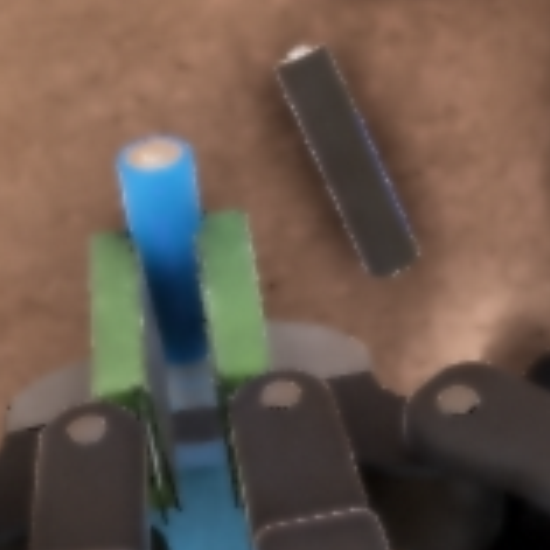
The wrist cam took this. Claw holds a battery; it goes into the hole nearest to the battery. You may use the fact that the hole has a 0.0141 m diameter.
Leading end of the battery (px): [191, 385]
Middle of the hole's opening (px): [197, 424]
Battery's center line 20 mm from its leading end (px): [175, 287]
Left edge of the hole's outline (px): [153, 429]
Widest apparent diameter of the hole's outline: 90 px
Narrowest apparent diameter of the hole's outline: 36 px
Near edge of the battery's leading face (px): [194, 407]
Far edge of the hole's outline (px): [195, 407]
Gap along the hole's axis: 6.0 mm
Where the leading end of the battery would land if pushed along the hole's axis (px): [195, 419]

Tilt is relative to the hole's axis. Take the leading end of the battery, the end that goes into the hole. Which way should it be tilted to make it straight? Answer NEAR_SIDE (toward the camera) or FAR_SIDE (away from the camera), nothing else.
NEAR_SIDE

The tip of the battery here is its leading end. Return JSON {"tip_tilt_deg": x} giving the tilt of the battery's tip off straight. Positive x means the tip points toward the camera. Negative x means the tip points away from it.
{"tip_tilt_deg": -20.6}

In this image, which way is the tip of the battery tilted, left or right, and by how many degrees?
Right, 2.3 degrees

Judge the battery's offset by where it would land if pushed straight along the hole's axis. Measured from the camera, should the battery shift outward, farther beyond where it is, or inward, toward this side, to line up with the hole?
Inward

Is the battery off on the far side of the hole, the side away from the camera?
Yes
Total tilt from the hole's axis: 20.7°
